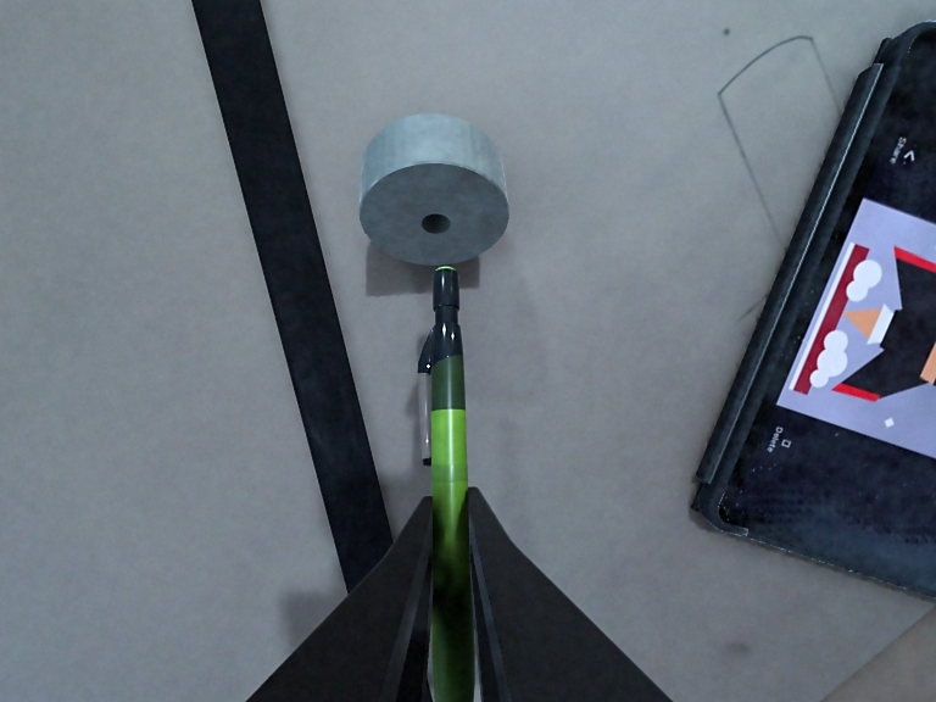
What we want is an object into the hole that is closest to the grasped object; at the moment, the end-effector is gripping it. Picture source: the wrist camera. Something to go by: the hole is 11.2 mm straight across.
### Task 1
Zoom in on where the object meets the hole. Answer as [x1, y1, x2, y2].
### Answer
[350, 170, 560, 380]
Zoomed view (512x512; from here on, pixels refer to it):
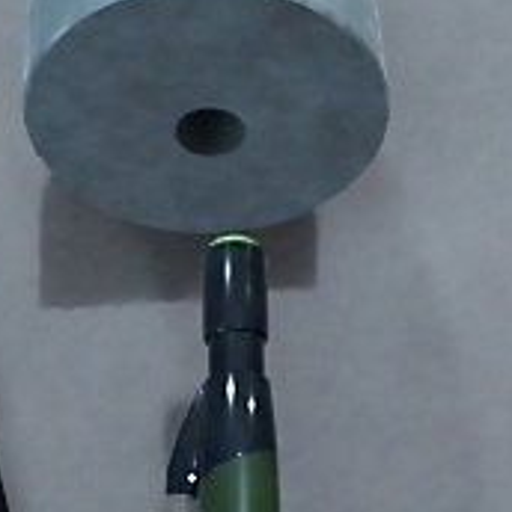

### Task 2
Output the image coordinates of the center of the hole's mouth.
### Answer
(210, 133)

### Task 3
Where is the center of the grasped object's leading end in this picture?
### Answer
(234, 245)

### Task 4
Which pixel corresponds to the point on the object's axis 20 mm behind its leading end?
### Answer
(236, 367)

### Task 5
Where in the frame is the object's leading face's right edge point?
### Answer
(260, 245)

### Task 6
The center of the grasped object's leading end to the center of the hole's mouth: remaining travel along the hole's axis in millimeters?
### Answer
19.4 mm

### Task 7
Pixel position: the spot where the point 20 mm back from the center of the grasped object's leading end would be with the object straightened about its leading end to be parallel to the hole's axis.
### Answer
(240, 364)

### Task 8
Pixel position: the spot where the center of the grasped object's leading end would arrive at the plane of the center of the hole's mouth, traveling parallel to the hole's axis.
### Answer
(228, 141)

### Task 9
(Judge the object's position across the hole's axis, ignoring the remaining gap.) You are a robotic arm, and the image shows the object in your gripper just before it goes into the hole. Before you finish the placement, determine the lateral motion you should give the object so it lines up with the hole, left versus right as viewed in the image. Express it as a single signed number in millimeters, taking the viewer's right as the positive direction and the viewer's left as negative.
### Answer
-2.7 mm

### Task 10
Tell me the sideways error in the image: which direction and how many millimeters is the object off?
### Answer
Right, 2.7 mm

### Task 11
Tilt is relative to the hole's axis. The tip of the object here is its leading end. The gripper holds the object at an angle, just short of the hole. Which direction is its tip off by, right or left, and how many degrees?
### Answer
Right, 2 degrees

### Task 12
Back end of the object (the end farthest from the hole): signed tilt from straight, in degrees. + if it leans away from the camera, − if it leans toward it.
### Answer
3°

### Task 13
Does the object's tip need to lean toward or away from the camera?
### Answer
It needs to lean away from the camera.

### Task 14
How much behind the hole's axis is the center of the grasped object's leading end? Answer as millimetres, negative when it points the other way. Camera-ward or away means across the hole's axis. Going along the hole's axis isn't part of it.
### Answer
2.1

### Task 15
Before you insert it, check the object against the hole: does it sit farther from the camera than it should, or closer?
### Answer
Farther
